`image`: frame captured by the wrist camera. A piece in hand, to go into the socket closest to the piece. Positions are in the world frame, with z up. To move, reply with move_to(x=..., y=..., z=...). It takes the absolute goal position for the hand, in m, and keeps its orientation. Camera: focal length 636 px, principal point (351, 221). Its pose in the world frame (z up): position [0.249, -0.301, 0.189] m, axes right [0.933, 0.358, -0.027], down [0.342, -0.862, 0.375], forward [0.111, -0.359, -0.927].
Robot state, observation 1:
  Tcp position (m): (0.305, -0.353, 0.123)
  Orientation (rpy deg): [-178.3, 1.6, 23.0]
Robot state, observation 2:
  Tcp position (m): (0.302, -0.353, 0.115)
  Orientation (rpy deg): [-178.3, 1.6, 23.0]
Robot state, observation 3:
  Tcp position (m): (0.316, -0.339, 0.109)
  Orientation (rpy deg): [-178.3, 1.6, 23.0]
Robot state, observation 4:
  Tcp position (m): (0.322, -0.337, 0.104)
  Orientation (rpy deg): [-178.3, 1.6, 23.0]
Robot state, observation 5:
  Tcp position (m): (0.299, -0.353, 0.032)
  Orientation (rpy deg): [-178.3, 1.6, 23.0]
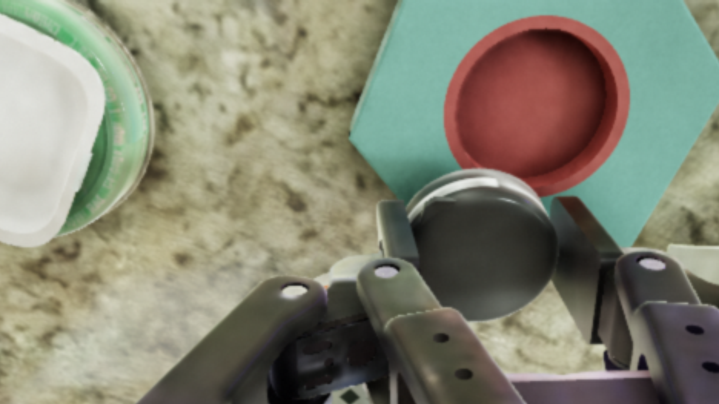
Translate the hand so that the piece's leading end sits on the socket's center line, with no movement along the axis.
move_to(x=0.303, y=-0.318, z=0.032)
